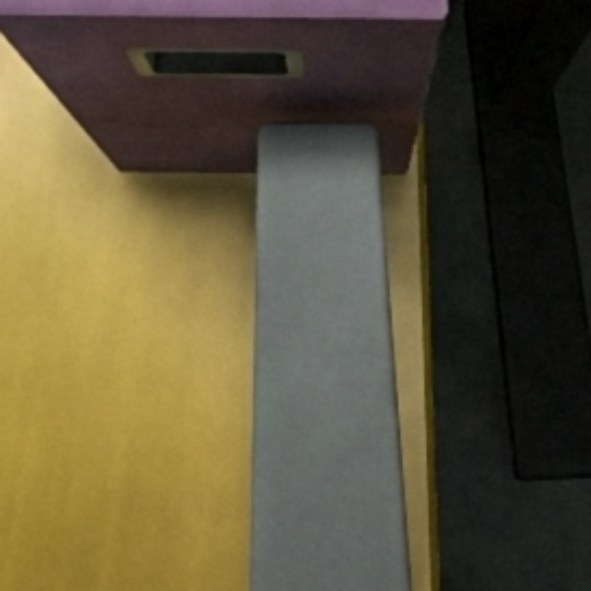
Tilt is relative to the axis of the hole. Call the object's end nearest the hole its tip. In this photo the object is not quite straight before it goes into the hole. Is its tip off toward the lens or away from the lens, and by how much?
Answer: Away from the lens, 16.4°
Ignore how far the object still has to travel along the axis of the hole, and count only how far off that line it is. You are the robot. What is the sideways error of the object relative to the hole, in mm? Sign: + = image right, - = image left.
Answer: +13 mm
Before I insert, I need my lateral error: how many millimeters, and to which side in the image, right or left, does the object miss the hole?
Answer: 13 mm, right
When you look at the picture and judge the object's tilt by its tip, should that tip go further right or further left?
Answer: The tip should go further right.
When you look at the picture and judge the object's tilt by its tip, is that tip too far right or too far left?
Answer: The tip is too far left.
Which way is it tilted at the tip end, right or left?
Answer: left
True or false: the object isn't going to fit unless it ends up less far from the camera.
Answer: True
